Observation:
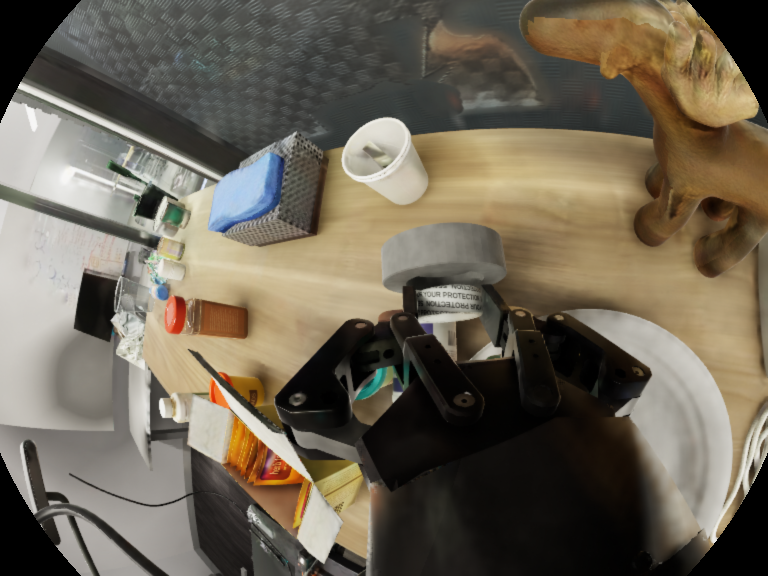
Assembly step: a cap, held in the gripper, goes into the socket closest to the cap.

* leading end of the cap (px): (447, 292)
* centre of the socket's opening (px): (445, 282)
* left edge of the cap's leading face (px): (414, 295)
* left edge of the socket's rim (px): (406, 285)
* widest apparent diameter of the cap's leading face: 66 px
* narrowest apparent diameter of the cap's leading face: 15 px
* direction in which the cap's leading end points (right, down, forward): [-0.03, -0.97, 0.25]
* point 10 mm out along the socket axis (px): (446, 298)
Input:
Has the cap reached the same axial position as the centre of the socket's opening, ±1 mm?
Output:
no
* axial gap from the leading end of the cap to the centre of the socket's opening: 5.4 mm
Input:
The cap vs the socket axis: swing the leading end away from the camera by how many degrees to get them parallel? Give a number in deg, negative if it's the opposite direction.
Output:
-1
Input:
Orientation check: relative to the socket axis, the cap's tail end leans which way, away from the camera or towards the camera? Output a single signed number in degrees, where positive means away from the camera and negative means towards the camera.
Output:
-1
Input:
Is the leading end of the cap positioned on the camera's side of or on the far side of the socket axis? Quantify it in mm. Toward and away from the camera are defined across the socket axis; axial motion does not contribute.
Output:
Hard to tell from this view: somewhere between 2.0 mm to the far side and 13.0 mm to the far side. A closer look or another angle would help.
